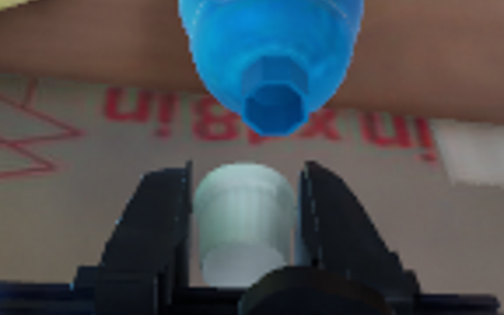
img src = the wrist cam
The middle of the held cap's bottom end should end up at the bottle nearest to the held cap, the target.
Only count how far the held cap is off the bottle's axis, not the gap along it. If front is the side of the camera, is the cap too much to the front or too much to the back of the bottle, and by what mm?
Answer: Too much to the back, 8 mm.

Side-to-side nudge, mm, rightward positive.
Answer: 8 mm
